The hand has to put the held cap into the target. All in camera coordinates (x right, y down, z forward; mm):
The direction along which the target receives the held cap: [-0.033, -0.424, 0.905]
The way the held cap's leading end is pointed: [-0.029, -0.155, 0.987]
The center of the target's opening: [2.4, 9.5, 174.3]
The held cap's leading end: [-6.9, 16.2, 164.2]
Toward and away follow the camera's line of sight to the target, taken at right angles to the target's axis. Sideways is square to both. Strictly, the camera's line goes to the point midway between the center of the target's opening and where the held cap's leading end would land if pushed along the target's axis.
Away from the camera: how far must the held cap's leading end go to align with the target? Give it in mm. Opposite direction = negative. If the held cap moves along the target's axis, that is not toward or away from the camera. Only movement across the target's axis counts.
-1
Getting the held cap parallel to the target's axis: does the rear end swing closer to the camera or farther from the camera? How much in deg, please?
Farther, 16.1 degrees
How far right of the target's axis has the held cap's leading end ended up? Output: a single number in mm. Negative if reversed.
-10
